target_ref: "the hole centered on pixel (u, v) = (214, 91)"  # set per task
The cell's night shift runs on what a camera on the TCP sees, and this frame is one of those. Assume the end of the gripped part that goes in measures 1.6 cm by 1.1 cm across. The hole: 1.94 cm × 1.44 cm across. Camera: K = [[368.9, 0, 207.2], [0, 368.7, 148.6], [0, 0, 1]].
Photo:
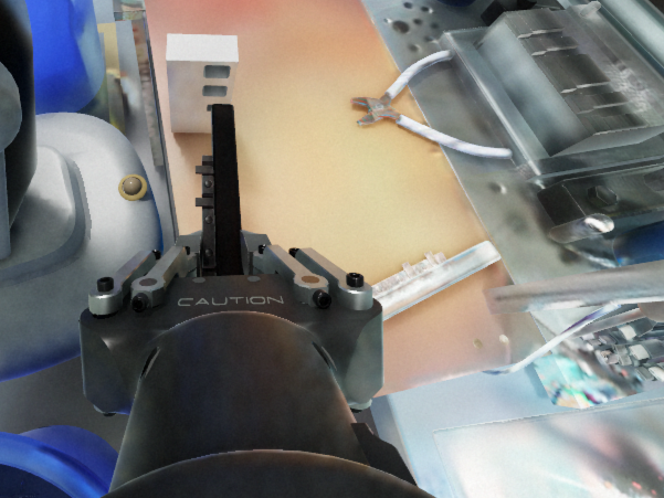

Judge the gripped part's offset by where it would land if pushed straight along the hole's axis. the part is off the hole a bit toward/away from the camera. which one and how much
toward, 11 mm
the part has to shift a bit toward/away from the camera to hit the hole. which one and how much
away, 11 mm
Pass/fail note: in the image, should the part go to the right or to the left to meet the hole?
To the left
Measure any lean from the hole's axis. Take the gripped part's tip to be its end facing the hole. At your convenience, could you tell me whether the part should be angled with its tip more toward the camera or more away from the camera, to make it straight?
Toward
